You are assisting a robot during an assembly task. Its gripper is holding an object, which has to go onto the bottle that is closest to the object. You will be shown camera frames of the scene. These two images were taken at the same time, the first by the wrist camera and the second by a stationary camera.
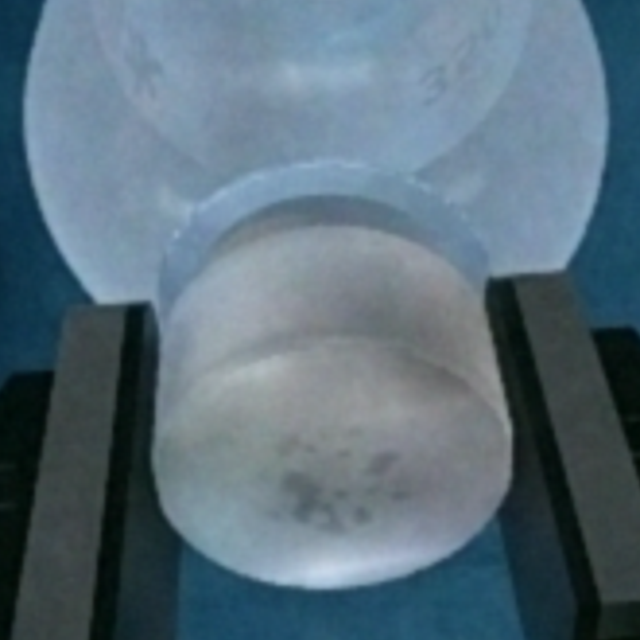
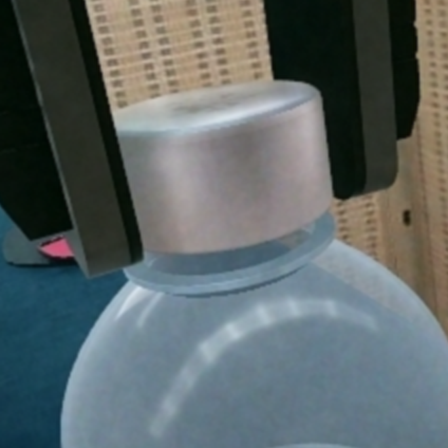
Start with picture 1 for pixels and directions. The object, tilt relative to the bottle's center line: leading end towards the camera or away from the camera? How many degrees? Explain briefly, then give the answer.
If it were straight, the object would be seen about 42° from end-on
It's seen about 42° from end-on
Its tail end leans 42 - 42 = 0°
So: 0°
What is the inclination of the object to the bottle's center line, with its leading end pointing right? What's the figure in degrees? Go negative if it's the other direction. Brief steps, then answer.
Leading end at (327, 359)
10 mm back along its center line: (333, 439)
If it were straight, that would be at (331, 438)
The difference has a component of 2.1 px right
At about 11.76 px/mm, that's 2.1 / 11.76 = 0.2 mm
Its tail end leans asin(0.2 / 10) = 1° that way, so its leading end points left
So: -1
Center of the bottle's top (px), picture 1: (328, 310)
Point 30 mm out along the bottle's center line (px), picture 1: (339, 567)
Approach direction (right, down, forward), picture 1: [-0.07, -0.71, 0.70]
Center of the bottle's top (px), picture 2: (228, 236)
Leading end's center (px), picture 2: (225, 210)
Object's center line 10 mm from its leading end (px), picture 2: (212, 140)
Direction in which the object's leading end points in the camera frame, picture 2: [0.15, 0.92, 0.36]
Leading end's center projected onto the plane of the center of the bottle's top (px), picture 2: (231, 240)
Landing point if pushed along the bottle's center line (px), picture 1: (326, 327)
